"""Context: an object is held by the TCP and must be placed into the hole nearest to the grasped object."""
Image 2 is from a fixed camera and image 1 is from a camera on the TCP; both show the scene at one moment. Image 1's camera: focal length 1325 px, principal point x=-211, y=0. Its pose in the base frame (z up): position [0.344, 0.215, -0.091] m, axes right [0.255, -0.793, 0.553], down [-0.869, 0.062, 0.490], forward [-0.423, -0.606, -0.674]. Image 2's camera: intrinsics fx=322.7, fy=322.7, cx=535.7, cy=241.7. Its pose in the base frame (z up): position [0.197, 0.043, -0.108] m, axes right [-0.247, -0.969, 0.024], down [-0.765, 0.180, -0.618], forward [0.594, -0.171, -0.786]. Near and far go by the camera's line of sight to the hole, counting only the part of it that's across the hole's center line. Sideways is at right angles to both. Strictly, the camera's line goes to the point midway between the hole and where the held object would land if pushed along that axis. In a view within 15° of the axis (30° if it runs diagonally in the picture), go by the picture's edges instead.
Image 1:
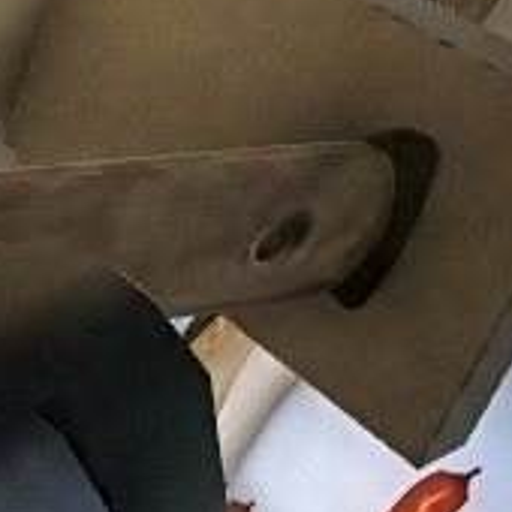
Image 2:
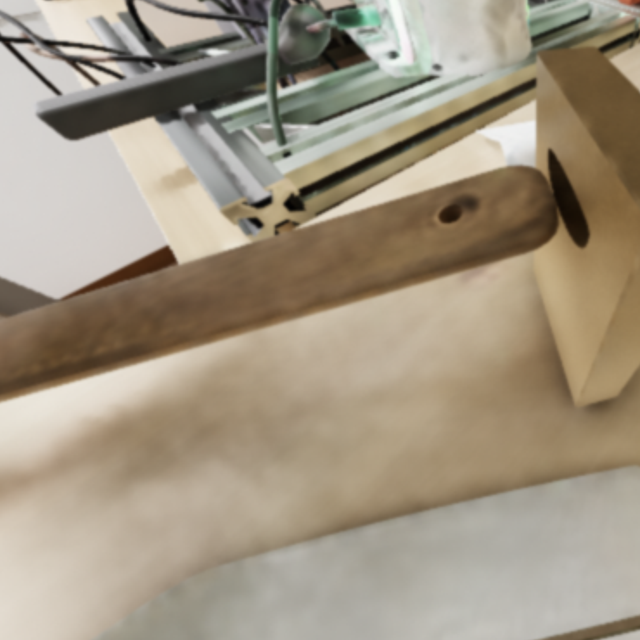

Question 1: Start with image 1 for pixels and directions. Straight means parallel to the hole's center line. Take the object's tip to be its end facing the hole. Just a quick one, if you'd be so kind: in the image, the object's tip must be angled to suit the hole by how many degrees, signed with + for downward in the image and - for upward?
-7°

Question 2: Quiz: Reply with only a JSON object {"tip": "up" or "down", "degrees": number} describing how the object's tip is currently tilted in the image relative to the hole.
{"tip": "down", "degrees": 7}

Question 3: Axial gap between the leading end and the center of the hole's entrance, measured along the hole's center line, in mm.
2.9 mm

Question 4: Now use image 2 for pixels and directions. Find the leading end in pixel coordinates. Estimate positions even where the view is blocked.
x=552, y=199

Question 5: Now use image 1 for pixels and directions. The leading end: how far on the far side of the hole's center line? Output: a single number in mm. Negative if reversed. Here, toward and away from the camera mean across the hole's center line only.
-0.6

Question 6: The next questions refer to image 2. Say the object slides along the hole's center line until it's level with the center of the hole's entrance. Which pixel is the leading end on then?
x=564, y=198

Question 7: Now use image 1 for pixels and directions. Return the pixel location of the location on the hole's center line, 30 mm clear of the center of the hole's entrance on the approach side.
x=254, y=246

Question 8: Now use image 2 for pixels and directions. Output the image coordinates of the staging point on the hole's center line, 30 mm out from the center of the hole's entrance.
x=441, y=220

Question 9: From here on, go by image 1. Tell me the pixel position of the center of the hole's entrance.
x=366, y=212

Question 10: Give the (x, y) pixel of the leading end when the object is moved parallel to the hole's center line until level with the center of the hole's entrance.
x=368, y=209

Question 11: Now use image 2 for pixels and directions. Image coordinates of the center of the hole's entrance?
x=564, y=200

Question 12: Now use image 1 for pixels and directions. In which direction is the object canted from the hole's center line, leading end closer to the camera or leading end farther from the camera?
closer

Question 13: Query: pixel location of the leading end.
x=358, y=212

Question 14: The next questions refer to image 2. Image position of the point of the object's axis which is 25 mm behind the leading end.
x=455, y=228

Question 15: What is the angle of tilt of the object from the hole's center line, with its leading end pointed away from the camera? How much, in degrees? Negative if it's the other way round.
-7

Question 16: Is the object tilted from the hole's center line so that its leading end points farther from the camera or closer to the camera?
closer
